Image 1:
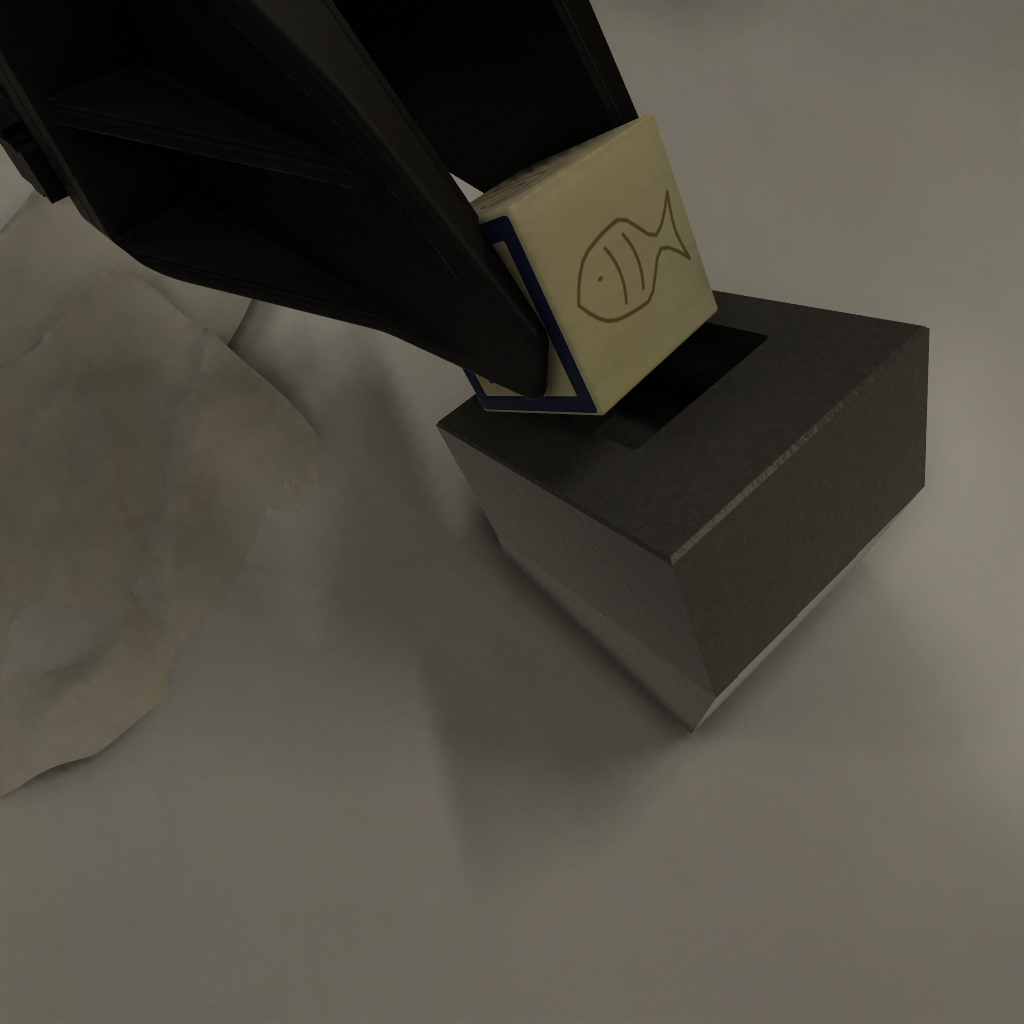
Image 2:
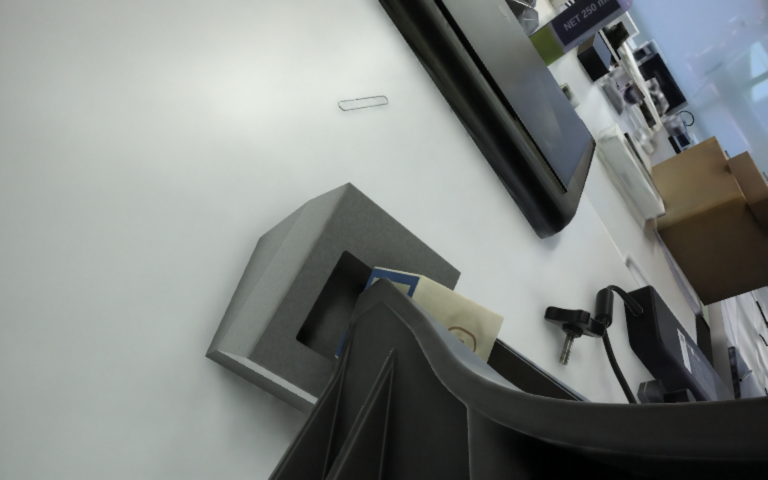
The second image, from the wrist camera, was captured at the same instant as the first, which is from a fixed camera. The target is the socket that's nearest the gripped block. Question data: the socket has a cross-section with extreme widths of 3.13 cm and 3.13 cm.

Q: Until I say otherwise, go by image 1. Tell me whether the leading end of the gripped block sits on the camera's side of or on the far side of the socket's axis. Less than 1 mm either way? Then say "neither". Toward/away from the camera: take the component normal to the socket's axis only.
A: camera's side

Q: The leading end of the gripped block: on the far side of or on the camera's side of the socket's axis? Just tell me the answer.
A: camera's side

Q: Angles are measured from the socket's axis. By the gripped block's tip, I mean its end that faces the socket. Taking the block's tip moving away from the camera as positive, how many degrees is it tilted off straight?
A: -10°

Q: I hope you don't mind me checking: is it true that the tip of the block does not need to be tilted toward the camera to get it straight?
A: Yes

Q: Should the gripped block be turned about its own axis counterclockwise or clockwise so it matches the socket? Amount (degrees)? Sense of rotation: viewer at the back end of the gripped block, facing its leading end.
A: 9 degrees clockwise

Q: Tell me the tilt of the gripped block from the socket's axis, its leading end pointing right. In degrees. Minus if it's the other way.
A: 5
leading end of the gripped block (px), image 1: (596, 364)
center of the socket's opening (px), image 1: (635, 369)
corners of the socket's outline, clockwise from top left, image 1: (517, 398), (636, 307), (770, 336), (634, 450)
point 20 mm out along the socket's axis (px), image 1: (603, 262)
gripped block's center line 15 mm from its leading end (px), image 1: (558, 278)
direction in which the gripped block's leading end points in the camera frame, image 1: [0.44, 0.77, 0.46]
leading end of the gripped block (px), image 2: (393, 327)
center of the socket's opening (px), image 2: (359, 318)
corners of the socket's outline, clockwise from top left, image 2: (344, 249), (415, 301), (374, 388), (294, 338)
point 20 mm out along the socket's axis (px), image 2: (395, 319)
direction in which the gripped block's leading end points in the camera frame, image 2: [-0.43, -0.03, 0.90]
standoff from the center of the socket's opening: 7.0 mm
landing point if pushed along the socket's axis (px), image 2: (381, 327)
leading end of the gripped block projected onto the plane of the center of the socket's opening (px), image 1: (607, 398)

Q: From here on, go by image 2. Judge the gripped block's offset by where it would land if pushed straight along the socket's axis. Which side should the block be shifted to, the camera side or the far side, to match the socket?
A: The camera side, 8.0 mm.
